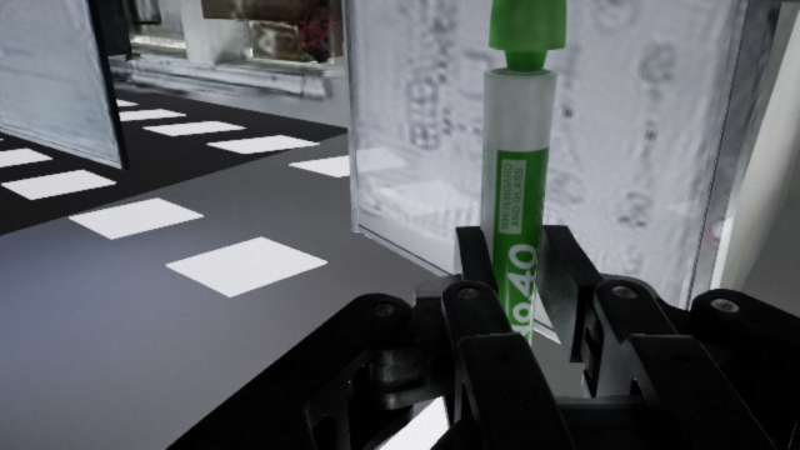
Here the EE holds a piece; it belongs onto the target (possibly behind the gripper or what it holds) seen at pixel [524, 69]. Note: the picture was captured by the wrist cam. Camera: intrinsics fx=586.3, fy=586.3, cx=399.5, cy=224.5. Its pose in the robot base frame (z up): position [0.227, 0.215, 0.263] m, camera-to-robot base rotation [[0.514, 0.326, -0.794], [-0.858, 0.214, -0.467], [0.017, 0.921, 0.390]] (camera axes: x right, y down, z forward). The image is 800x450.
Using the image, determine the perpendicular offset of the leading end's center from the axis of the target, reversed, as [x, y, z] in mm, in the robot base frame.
[0.7, -0.9, 0.0]
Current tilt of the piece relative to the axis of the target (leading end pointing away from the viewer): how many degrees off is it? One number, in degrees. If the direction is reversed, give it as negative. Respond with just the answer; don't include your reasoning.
0
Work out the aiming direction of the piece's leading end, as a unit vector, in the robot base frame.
[0.00, 0.00, -1.00]
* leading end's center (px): [520, 71]
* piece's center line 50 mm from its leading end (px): [509, 251]
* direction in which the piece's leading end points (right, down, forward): [-0.02, -0.92, -0.39]
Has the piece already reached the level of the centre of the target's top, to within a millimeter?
yes
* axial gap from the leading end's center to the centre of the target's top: 0 mm
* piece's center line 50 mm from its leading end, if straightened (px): [509, 251]
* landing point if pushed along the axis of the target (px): [520, 69]
